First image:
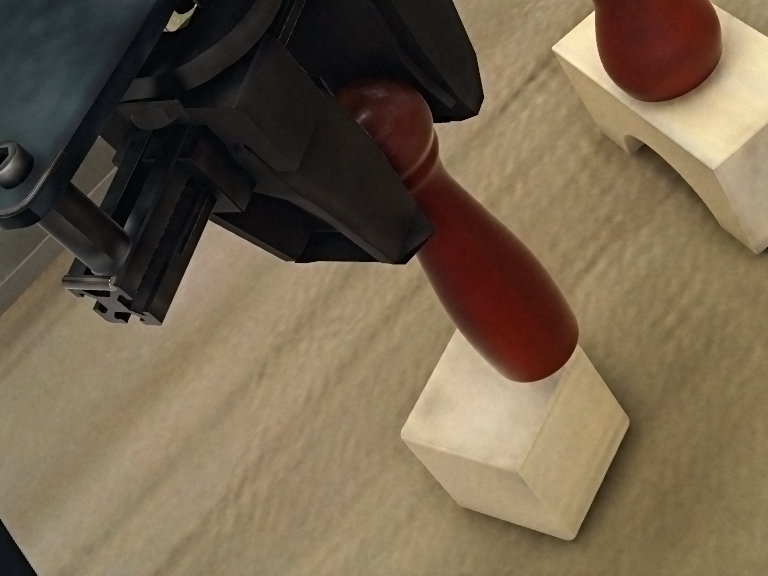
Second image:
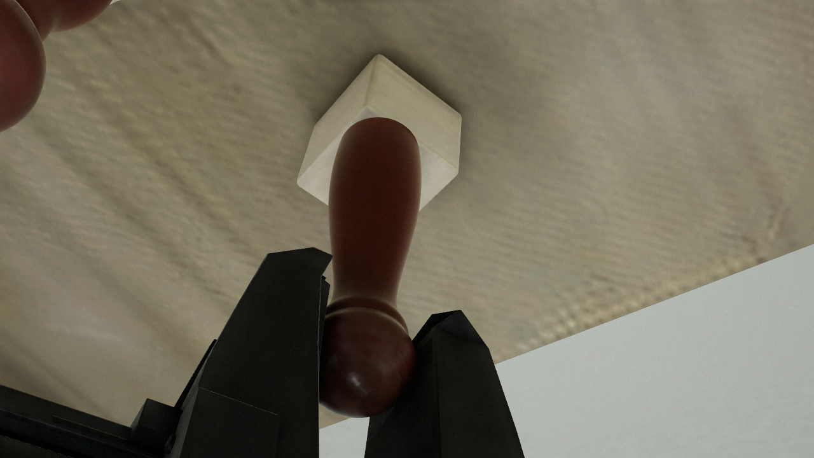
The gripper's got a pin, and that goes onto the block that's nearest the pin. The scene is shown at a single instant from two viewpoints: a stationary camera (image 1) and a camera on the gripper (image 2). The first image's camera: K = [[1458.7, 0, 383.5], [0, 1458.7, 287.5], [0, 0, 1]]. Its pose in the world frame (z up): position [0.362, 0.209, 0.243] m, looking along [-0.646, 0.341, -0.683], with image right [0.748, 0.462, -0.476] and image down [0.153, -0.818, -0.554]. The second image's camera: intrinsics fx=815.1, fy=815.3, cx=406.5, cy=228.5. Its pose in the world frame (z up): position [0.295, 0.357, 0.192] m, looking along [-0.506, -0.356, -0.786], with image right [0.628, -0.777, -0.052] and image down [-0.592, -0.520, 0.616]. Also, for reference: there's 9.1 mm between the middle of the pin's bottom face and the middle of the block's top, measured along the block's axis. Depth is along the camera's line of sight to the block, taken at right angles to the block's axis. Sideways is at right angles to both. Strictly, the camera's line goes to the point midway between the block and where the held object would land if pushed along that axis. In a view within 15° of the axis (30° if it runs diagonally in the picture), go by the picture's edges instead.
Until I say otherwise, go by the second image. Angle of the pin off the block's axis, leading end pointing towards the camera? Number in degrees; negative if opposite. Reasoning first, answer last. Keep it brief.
Leading end at (379, 150)
50 mm back along its center line: (364, 304)
If it were straight, that would be at (356, 305)
The difference has a component of 2.3 px towards the camera
At about 4.17 px/mm, that's 2.3 / 4.17 = 0.6 mm
Its tail end leans asin(0.6 / 50) = 1° that way, so its leading end points away from the camera
Final answer: -1
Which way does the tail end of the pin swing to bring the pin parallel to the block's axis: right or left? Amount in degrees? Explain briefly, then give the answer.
Leading end at (379, 150)
50 mm back along its center line: (364, 304)
If it were straight, that would be at (356, 305)
The difference has a component of 7.0 px right
At about 5.75 px/mm, that's 7.0 / 5.75 = 1.2 mm
Its tail end leans asin(1.2 / 50) = 1° that way, so its leading end points left
Final answer: left, 1°
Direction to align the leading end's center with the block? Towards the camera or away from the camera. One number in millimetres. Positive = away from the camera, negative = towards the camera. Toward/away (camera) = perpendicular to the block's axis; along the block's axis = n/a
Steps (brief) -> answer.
The second image: leading end at (379, 150), block at (376, 180)
The first image: leading end at (535, 342), block at (486, 389)
Let g be the gap along the axis, d the offset away from the second image's camera, and s the offset to the right in the second image
s ≈ -0.3 mm
In the second image it looks -6.7 mm out along the axis: 0.57 g + 0.82 d = -6.7
In the first image it looks 12.6 mm across the axis (right is positive): -0.86 d - 0.51 s = 12.6
Solving: g = 9.1 mm, d = -14.5 mm
Final answer: 14.5
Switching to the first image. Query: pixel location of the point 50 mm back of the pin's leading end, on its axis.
(414, 185)
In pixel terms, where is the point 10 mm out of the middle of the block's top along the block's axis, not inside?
(463, 362)
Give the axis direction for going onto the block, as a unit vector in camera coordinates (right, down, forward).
[0.48, 0.55, 0.68]
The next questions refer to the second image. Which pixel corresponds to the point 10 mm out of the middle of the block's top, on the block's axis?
(372, 204)
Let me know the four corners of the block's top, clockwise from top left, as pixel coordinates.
(365, 106), (460, 174), (385, 245), (293, 186)
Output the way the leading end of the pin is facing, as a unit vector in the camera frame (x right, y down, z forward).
[0.03, -0.61, 0.79]
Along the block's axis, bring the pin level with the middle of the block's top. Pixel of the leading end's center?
(382, 129)
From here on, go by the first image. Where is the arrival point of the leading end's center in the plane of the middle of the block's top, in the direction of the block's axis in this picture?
(554, 368)
